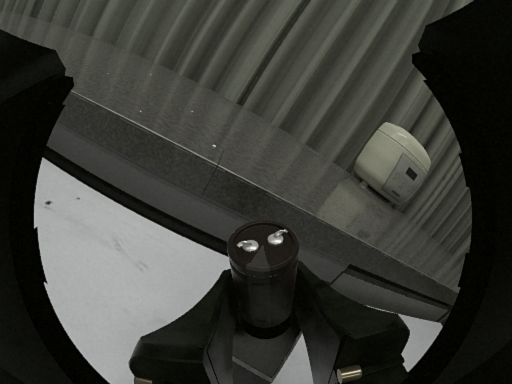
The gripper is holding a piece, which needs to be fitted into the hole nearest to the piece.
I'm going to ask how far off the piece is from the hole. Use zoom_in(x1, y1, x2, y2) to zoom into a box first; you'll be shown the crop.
zoom_in(180, 190, 370, 380)
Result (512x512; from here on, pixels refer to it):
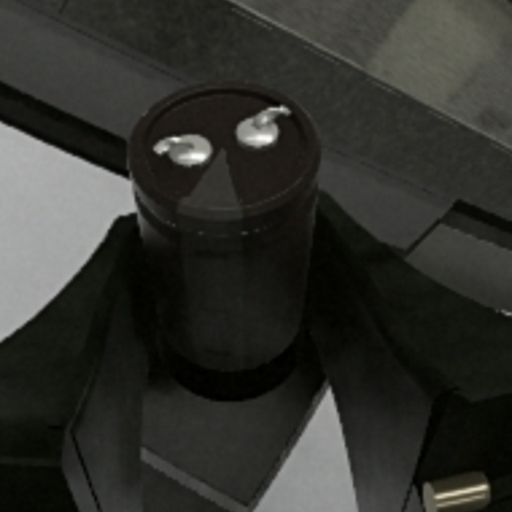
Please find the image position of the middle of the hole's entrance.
(230, 333)
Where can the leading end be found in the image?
(230, 311)
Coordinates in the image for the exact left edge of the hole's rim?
(156, 337)
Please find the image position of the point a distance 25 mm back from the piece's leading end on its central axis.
(227, 239)
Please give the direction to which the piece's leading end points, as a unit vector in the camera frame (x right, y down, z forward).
[0.05, 0.84, 0.53]
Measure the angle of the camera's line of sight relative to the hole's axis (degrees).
21
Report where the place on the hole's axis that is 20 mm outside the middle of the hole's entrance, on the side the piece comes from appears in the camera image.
(227, 293)
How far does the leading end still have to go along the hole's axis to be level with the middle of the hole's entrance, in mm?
2.5 mm
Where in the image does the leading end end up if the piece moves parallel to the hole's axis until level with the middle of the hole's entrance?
(230, 316)
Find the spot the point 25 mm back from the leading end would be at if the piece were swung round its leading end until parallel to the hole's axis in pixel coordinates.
(226, 253)
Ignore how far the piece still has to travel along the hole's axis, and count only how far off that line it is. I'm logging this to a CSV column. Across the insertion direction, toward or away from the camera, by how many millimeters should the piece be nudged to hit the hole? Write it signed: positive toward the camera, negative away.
4.0
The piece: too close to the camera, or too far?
Too far
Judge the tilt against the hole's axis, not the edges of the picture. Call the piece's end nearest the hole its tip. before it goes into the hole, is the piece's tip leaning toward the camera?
yes
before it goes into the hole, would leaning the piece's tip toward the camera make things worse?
yes
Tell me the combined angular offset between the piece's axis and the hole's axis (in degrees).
7
